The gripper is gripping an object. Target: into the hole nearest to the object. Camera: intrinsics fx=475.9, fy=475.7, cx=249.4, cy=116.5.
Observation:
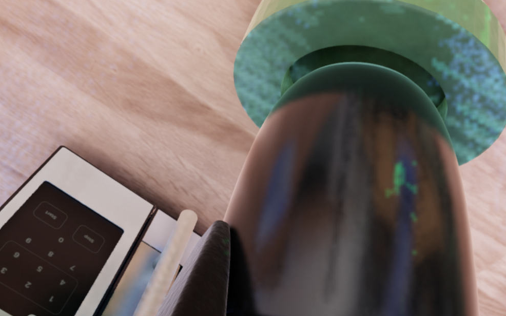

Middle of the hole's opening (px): (359, 105)
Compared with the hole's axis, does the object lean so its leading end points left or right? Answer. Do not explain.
Left
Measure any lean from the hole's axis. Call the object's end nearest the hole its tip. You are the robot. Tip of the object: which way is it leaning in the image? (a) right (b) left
b
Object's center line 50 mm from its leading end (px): (344, 214)
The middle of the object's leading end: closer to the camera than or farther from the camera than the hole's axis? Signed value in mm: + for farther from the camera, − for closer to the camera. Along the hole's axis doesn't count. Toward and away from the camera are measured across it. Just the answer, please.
-5.7
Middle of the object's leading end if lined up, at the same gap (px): (356, 117)
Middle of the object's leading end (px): (356, 109)
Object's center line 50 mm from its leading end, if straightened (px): (334, 213)
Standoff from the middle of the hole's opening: 6.8 mm
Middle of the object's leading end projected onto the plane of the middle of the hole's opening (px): (359, 97)
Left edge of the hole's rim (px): (280, 90)
